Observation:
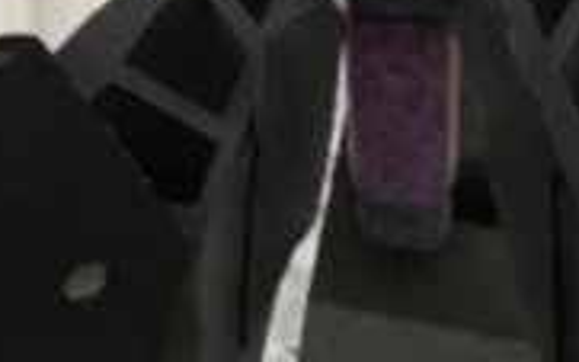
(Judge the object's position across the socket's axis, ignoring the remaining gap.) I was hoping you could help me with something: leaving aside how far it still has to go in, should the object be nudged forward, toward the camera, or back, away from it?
back
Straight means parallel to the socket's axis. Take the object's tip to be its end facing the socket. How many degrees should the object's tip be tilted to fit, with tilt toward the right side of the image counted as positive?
-8.5°
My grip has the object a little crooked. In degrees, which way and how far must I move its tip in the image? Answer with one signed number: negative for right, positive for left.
8.5°
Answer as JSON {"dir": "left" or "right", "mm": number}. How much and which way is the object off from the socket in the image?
{"dir": "left", "mm": 14.1}
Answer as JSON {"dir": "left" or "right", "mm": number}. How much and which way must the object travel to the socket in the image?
{"dir": "right", "mm": 14.1}
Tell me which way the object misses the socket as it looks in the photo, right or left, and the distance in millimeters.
Left, 14.1 millimeters
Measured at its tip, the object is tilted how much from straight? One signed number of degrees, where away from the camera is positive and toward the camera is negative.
+3.4°
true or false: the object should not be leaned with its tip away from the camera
true
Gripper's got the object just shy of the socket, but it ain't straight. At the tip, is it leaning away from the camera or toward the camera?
Away
